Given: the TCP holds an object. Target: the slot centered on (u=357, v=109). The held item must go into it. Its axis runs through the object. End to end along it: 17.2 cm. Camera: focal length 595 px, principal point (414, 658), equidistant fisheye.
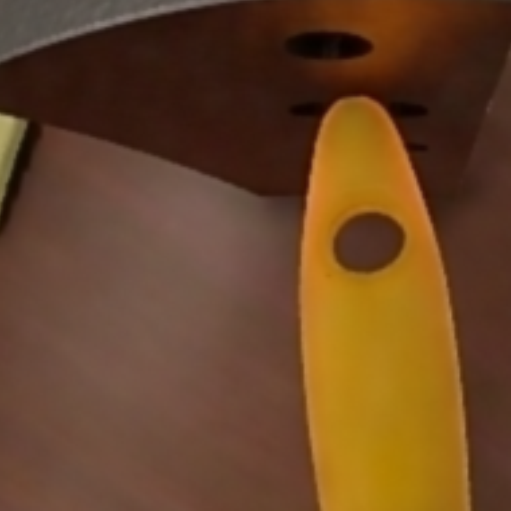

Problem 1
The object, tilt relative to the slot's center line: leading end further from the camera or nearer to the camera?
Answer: further
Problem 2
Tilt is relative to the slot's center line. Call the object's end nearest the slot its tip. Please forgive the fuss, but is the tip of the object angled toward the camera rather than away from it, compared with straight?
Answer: No
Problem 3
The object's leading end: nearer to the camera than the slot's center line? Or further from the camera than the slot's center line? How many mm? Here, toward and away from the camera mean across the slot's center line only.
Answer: nearer, 10.5 mm
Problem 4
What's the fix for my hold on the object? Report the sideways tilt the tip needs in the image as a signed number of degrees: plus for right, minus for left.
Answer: 8°
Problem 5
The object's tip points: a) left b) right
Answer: a
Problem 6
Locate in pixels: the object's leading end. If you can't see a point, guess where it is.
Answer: (353, 99)
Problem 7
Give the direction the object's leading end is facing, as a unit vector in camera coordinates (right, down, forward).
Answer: [-0.09, -0.88, -0.46]
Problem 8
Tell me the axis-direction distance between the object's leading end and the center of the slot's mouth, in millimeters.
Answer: 1.8 mm
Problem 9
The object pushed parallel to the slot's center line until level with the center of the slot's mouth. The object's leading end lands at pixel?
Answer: (354, 85)
